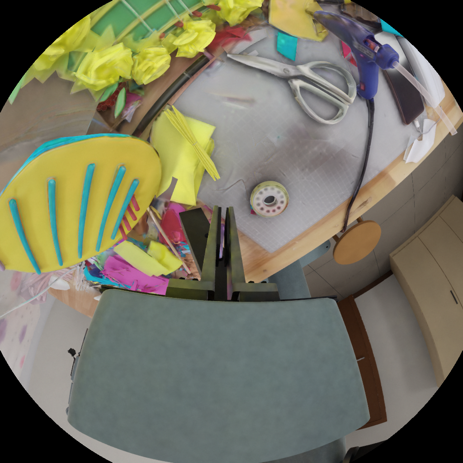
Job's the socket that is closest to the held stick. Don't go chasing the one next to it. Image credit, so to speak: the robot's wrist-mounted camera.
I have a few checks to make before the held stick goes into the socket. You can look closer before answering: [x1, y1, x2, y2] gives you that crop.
[160, 200, 260, 300]
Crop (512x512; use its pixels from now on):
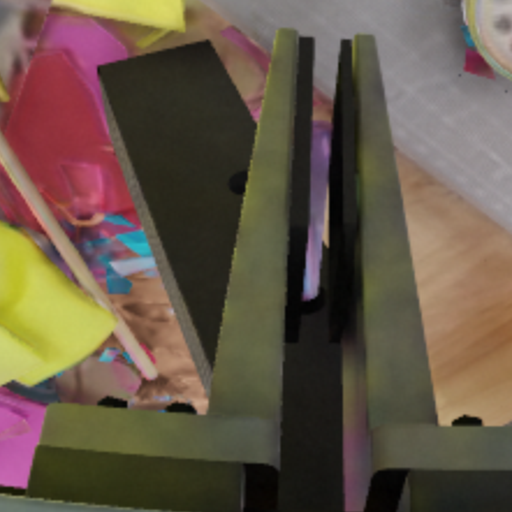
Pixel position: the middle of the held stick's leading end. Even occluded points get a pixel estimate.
x=304, y=293
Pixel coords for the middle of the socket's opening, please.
x=306, y=298
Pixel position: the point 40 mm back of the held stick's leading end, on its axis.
x=318, y=126
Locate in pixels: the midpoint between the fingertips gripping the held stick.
x=320, y=95
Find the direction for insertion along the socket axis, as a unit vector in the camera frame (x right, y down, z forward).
[-0.03, 0.76, 0.65]
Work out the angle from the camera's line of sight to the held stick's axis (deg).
55°
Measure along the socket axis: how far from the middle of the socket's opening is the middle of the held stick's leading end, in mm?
3.4 mm
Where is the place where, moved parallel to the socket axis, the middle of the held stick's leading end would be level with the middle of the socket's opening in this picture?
x=304, y=303
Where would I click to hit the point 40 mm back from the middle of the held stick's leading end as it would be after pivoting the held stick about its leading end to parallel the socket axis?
x=299, y=152
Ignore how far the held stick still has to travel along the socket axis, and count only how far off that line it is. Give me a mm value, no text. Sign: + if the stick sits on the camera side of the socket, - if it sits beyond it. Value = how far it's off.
1.5
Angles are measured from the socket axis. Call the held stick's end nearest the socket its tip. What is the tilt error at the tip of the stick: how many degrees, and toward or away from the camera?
14° toward the camera
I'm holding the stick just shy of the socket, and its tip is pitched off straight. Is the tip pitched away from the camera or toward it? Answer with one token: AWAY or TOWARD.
TOWARD
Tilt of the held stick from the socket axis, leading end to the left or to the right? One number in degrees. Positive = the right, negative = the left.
-5
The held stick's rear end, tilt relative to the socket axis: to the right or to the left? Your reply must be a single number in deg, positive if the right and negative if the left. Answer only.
+5
